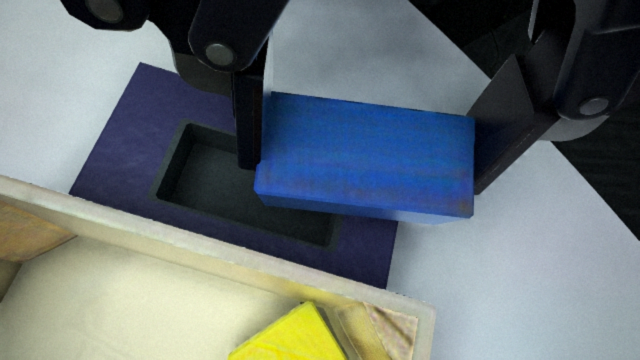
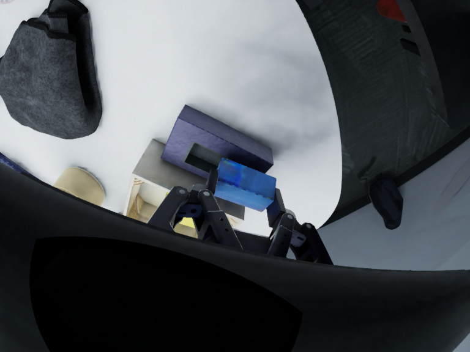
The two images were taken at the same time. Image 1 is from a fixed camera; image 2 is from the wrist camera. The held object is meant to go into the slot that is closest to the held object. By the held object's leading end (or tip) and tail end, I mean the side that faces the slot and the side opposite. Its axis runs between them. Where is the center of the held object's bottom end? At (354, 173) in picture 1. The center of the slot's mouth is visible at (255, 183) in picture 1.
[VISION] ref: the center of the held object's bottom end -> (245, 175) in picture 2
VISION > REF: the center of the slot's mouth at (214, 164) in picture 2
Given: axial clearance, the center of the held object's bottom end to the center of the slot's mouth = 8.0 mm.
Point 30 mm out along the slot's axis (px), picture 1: (255, 146)
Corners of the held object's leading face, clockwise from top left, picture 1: (273, 122), (441, 143), (437, 225), (261, 205)
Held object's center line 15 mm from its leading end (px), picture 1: (361, 163)
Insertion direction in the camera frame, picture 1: [-0.15, 0.35, 0.93]
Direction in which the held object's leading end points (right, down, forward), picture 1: [-0.06, 0.18, 0.98]
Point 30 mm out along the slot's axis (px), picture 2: (210, 185)
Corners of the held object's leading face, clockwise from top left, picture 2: (222, 156), (277, 177), (264, 191), (215, 172)
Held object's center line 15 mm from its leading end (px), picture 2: (243, 187)
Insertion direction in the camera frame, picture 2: [0.06, -0.69, 0.72]
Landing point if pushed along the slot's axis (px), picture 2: (245, 170)
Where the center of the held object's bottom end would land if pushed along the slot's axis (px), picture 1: (349, 181)
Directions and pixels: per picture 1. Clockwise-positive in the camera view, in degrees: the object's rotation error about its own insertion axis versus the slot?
-9°
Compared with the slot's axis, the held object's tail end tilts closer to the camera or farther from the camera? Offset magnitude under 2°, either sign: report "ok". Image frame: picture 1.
Closer
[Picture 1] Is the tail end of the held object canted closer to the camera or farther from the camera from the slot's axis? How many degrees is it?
11° closer
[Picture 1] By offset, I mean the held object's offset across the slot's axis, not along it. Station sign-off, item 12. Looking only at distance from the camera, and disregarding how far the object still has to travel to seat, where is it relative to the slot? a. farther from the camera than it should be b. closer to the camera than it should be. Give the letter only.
a
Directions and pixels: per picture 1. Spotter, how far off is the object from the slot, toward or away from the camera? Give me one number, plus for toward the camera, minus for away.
-11 mm
